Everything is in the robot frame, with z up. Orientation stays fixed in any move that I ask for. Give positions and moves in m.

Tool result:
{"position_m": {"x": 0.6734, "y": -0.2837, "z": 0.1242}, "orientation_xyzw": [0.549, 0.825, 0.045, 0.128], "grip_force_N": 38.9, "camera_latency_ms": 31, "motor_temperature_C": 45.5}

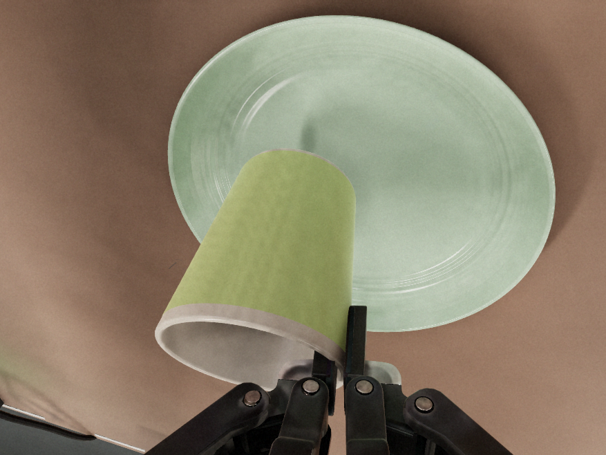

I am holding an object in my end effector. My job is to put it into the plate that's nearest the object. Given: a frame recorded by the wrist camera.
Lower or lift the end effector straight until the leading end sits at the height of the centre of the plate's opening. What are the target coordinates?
{"x": 0.6734, "y": -0.2837, "z": 0.1153}
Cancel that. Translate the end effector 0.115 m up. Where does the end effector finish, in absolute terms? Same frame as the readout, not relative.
{"x": 0.6734, "y": -0.2837, "z": 0.2392}
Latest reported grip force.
38.9 N
